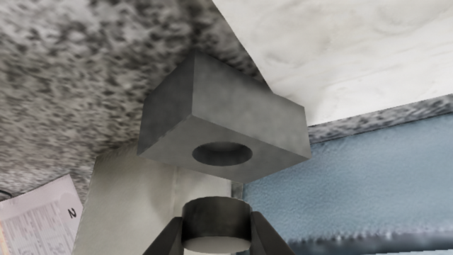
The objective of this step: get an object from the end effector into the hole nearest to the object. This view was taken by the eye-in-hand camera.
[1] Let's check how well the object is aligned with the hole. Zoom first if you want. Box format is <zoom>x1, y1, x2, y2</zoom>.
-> <zoom>80, 35, 300, 255</zoom>
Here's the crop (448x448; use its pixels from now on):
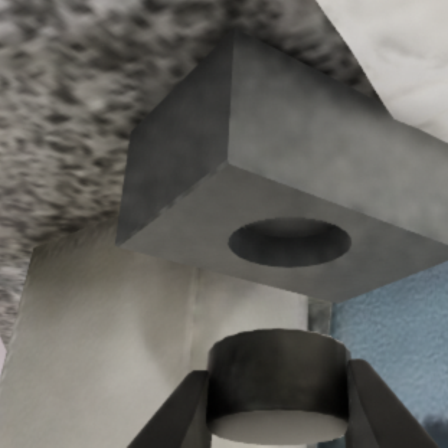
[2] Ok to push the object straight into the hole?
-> No. Tilt the object's back end 5° to the far side, pivoting on its leading end. Shift the object 2.0 mm right and 16.6 mm to the far side. Then slide it straight in.
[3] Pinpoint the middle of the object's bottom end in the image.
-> [279, 353]
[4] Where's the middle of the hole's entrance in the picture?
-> [289, 244]
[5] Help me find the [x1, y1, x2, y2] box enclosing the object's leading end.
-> [207, 326, 351, 376]
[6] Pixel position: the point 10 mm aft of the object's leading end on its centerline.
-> [278, 410]
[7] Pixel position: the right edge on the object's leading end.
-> [351, 353]
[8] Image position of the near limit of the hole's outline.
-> [290, 217]
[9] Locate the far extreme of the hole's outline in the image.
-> [289, 267]
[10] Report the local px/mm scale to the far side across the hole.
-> 1.8
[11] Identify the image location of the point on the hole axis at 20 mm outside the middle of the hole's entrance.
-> [290, 333]
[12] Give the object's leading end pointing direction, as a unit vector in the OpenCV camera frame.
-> [0.00, -0.83, 0.56]
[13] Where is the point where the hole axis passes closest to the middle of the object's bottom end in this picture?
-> [290, 374]
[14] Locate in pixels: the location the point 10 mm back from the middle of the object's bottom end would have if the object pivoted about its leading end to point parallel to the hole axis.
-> [279, 412]
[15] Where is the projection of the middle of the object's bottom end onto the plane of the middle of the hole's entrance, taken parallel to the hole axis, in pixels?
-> [280, 210]
